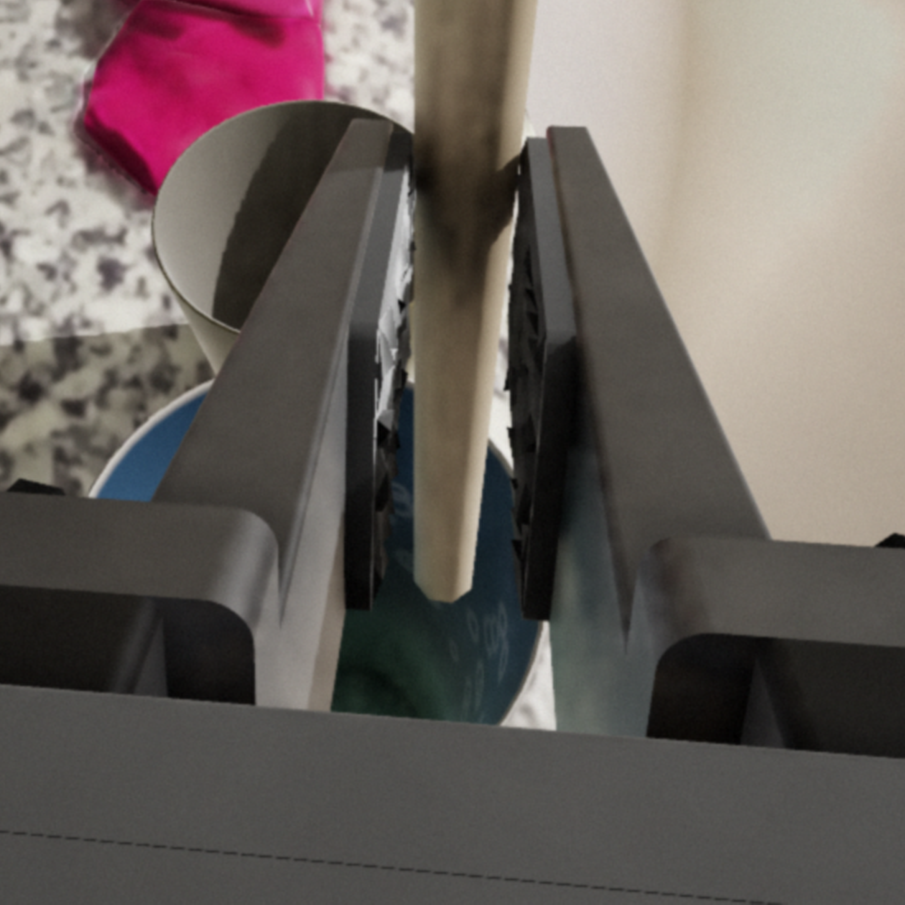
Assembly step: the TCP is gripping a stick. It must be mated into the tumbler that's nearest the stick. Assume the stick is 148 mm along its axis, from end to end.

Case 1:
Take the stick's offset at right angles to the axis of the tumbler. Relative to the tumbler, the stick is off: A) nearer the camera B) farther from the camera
A
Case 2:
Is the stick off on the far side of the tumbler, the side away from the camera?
No
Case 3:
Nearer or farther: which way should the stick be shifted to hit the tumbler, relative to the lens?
Farther
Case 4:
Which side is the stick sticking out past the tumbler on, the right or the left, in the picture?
right
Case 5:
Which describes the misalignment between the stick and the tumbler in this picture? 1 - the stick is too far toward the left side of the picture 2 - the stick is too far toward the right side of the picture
2
